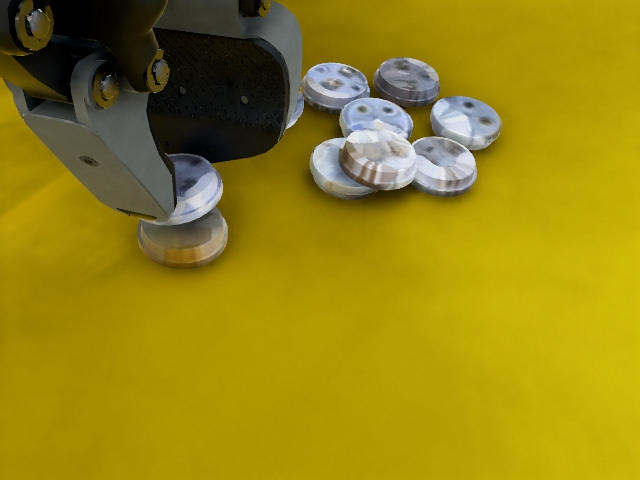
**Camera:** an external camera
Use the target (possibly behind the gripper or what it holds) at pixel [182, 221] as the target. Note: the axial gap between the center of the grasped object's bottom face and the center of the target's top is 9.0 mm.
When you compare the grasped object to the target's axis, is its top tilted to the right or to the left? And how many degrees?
11 degrees left

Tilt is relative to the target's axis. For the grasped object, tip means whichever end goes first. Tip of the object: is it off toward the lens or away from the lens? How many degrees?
Toward the lens, 6°

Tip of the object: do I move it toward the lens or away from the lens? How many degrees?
Away from the lens, 6°

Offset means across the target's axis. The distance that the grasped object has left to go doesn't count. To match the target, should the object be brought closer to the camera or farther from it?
Closer

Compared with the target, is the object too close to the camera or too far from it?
Too far

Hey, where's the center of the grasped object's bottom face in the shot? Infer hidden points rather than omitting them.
[177, 196]

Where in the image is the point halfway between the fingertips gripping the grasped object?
[170, 197]

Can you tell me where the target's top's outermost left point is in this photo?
[141, 221]

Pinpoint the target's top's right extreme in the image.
[223, 220]

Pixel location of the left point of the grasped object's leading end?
[130, 203]

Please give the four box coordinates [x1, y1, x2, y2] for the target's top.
[141, 194, 223, 250]

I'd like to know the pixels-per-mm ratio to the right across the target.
3.5

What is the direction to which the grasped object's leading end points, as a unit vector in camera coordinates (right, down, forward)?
[0.08, 0.74, 0.66]

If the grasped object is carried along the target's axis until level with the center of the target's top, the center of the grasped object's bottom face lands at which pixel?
[177, 219]
